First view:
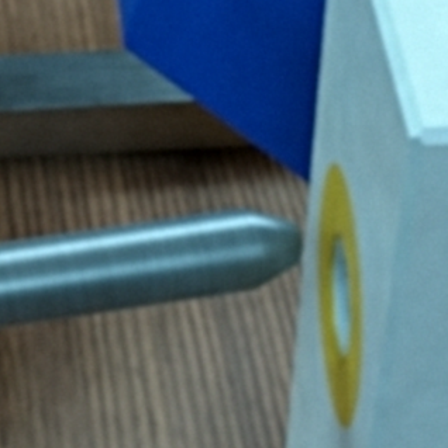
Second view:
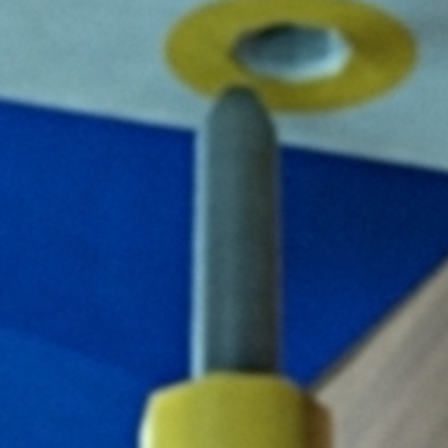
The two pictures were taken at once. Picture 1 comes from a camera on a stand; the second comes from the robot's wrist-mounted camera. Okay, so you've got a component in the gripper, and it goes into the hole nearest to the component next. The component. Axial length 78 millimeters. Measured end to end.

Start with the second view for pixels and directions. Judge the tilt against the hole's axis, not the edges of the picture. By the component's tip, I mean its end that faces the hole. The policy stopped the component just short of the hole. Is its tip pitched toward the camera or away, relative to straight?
Its tip is pitched away from the camera.
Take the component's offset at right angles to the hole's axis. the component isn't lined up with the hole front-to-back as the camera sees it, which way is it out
back, away from the camera
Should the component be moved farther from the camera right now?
No
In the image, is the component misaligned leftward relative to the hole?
Yes
